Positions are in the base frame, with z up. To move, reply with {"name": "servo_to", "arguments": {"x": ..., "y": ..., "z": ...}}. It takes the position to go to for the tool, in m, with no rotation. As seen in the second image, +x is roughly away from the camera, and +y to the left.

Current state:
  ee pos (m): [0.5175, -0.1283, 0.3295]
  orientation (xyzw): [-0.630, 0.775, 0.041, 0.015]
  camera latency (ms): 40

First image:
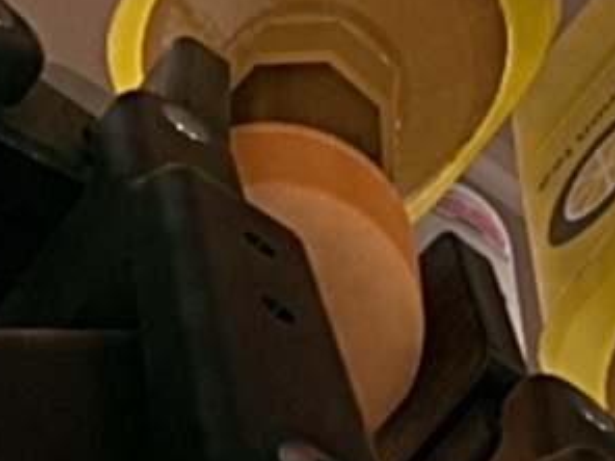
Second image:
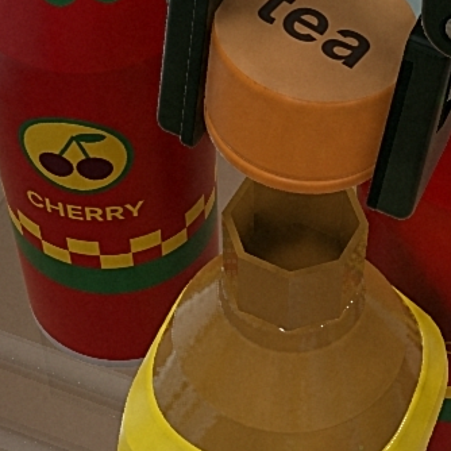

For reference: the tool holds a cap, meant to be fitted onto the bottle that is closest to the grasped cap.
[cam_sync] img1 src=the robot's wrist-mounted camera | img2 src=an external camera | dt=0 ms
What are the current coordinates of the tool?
[0.5175, -0.1283, 0.3295]
